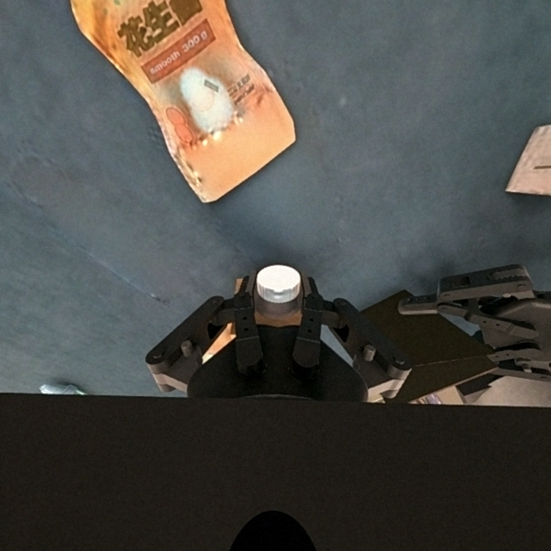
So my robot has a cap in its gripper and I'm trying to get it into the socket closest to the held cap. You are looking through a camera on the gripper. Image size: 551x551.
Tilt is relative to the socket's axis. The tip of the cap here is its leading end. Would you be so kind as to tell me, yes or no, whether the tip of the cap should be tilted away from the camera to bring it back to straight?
Yes
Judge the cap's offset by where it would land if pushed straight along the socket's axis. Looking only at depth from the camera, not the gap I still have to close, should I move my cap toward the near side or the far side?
Toward the far side.
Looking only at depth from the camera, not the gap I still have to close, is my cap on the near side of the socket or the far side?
It's on the near side.
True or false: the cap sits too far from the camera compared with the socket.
False
